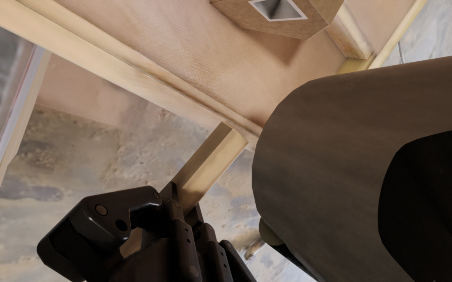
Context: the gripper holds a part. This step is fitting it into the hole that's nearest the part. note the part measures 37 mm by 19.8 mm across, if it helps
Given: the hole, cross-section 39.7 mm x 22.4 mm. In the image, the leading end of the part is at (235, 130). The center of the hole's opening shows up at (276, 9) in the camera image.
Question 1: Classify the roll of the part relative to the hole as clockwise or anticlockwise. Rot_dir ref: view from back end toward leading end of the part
Anticlockwise
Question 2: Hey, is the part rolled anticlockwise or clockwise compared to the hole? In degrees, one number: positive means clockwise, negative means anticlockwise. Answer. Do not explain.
-15.7
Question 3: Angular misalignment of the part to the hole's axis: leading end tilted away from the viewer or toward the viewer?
Away
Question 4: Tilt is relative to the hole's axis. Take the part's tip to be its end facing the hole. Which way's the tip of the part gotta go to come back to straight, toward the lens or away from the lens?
Toward
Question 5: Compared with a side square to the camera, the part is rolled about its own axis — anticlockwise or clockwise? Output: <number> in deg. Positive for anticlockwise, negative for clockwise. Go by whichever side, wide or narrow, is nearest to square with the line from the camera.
-21.0
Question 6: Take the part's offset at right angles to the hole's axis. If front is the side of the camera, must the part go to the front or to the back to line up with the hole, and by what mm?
To the front, 3 mm.
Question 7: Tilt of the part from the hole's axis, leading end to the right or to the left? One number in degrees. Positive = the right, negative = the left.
+12.4
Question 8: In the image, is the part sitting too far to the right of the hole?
Yes
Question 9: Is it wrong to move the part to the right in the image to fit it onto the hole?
Yes
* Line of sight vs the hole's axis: 67.9°
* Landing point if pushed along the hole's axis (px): (294, 22)
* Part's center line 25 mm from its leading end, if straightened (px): (222, 154)
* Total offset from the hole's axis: 18 mm
